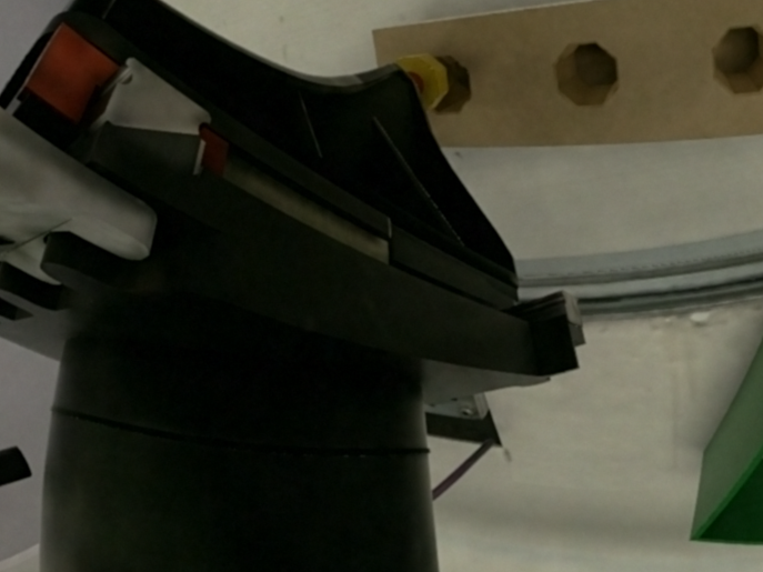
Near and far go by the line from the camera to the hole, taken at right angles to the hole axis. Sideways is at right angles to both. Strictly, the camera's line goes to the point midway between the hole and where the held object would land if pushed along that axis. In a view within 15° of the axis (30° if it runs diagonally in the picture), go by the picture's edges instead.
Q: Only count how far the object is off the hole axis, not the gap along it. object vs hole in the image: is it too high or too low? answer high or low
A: high
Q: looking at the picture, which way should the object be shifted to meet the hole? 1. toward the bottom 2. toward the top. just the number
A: 1
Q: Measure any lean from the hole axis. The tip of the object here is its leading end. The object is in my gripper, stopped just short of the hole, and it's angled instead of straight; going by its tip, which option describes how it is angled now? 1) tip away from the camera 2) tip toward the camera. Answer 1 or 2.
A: 1
